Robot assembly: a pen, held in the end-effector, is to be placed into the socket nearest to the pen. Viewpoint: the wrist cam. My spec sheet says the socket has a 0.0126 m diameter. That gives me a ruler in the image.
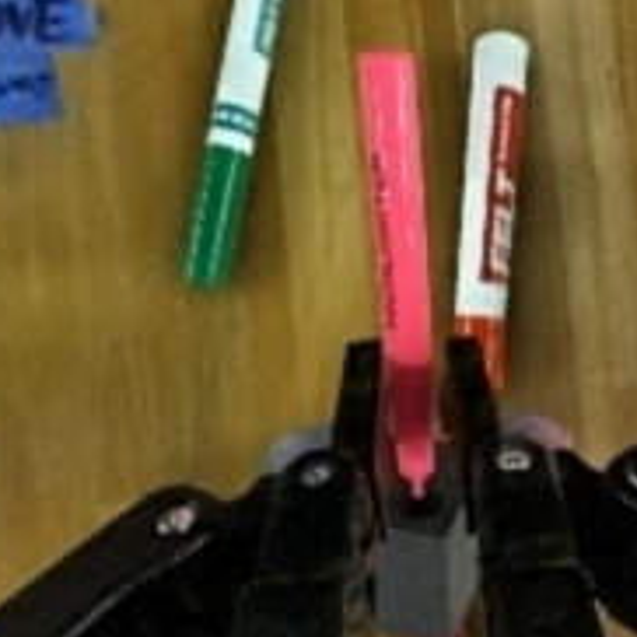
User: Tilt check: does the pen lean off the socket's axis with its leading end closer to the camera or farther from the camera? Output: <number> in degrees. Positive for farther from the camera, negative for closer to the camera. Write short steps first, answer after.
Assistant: If it were straight, the pen would be seen about 54° from end-on
It's seen about 45° from end-on
Its rear end leans 54 - 45 = 9° closer to the camera, so its leading end points farther from the camera
So: 9
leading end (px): (418, 496)
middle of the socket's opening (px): (417, 502)
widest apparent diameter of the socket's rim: 52 px
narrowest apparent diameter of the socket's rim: 32 px
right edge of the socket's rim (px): (443, 500)
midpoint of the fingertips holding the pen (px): (410, 374)
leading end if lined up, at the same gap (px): (417, 496)
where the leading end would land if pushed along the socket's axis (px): (419, 502)
